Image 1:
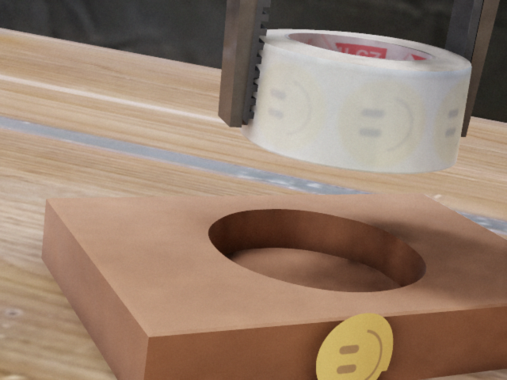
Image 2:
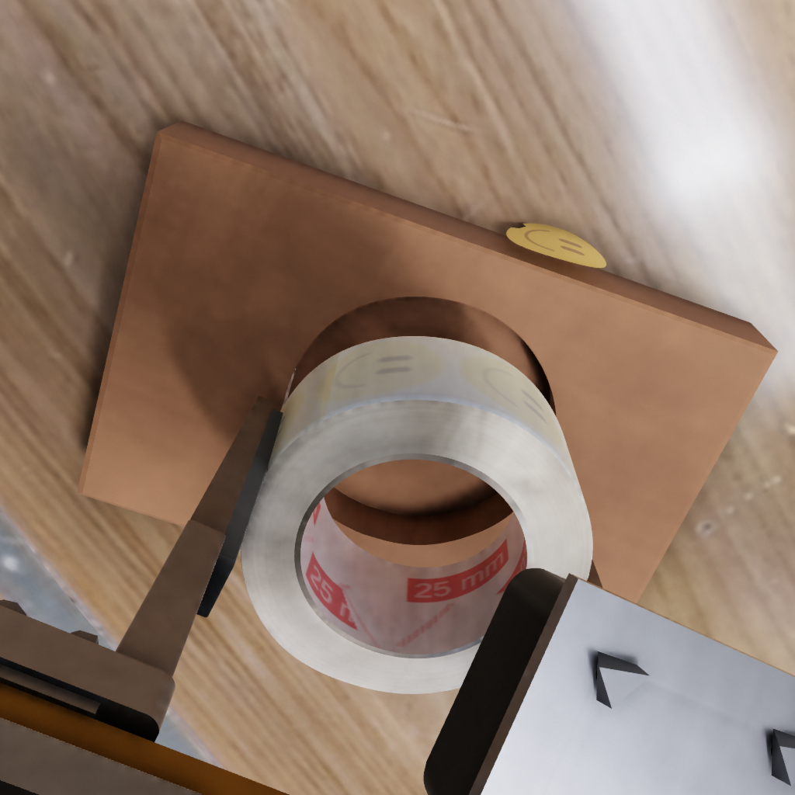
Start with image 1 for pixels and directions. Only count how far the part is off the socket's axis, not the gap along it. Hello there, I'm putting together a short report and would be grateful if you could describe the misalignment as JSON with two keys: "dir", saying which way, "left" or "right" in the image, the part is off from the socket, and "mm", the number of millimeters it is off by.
{"dir": "right", "mm": 4}
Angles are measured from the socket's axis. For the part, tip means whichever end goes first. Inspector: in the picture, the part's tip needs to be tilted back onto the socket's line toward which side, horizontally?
Left
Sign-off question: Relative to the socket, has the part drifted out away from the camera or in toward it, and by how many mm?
In toward the camera, 4 mm
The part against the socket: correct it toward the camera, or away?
away
